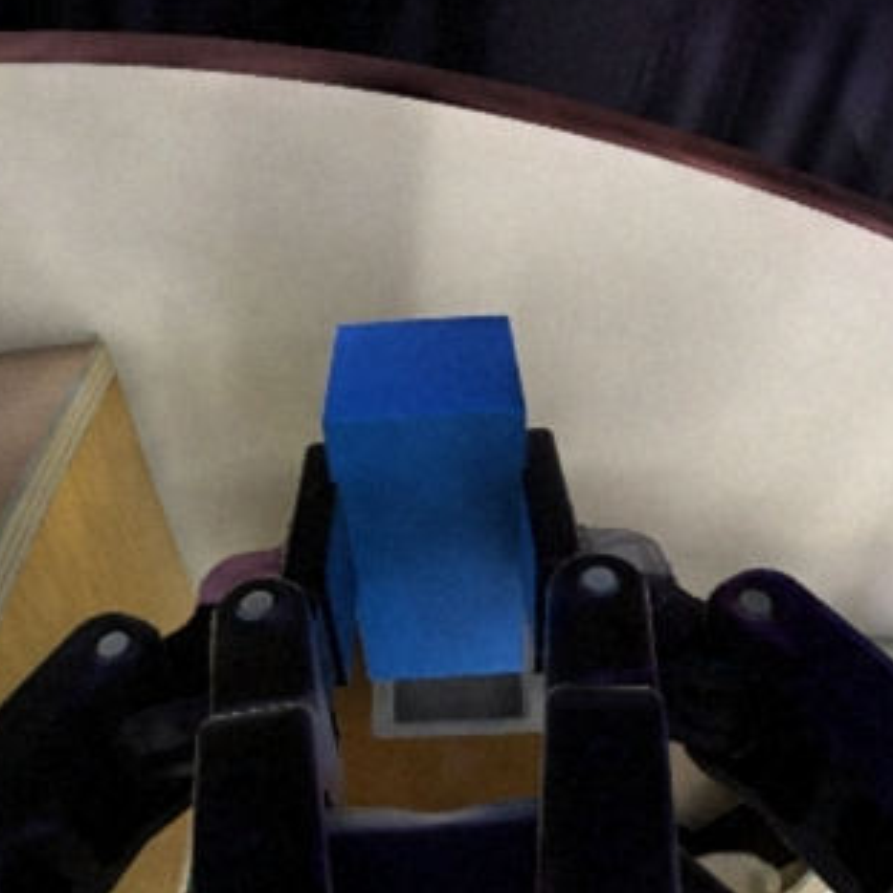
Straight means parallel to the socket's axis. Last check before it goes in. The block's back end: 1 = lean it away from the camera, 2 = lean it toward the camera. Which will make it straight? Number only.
2
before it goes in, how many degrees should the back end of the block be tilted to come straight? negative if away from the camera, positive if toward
+16°
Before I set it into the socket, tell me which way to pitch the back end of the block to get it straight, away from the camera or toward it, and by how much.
Toward the camera by 16°
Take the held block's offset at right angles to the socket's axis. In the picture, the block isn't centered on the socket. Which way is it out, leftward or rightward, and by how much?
Leftward, 2 mm
